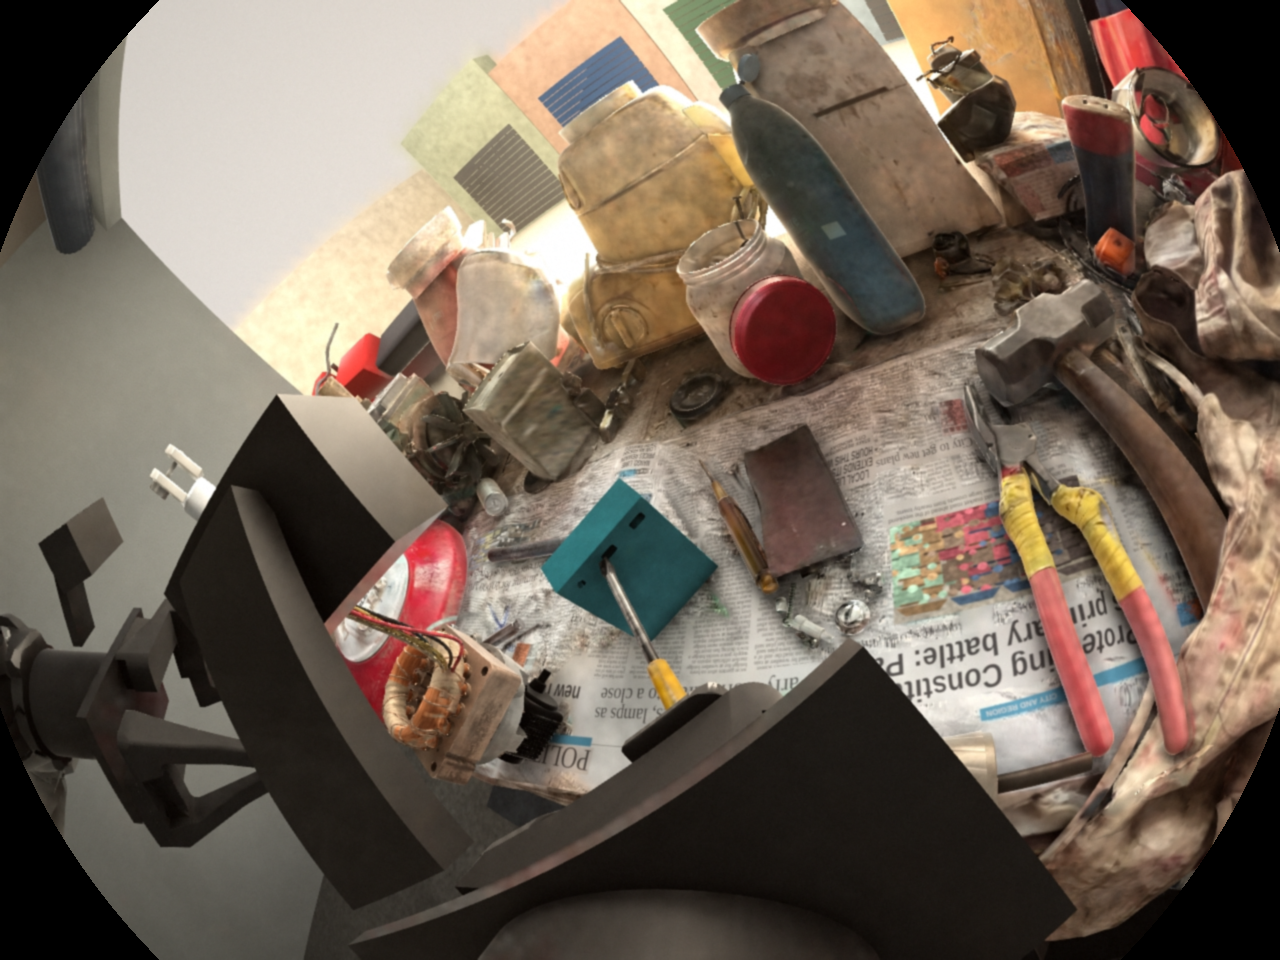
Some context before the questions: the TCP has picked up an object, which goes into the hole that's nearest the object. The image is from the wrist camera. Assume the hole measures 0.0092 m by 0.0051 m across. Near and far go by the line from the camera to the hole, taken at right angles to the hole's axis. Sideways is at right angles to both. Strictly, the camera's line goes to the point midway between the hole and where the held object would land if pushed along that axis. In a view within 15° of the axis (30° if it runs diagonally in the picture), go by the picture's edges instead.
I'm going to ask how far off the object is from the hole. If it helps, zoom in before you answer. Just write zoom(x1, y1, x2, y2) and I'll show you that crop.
zoom(570, 530, 670, 630)
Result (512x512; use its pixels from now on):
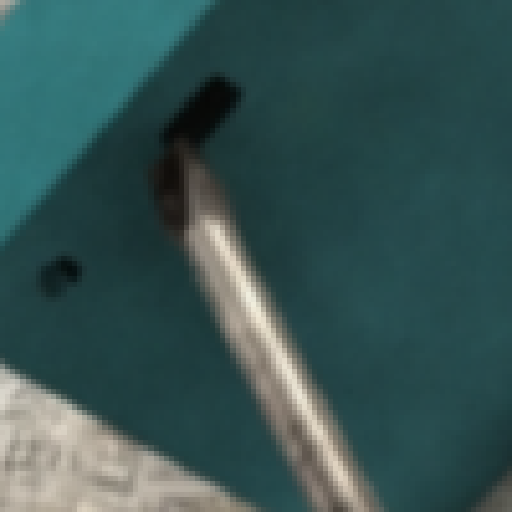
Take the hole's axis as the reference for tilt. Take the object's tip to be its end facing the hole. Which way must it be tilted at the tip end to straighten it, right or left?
left
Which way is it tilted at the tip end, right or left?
right
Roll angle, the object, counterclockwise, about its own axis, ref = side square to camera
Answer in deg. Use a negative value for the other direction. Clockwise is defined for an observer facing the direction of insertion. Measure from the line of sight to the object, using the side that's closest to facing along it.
+23
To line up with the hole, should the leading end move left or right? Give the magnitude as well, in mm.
right, 4.9 mm
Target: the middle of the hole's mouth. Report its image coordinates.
(200, 117)
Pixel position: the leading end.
(166, 153)
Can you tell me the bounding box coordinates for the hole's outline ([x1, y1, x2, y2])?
[153, 70, 246, 163]
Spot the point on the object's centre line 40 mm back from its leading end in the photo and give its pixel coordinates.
(313, 415)
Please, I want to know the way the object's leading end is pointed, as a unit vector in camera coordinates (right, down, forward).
[-0.37, -0.43, 0.82]
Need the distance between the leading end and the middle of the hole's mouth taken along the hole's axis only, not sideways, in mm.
1.9 mm
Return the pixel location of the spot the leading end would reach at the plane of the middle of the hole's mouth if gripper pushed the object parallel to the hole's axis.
(158, 144)
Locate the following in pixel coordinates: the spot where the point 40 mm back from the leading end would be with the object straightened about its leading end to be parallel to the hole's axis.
(363, 383)
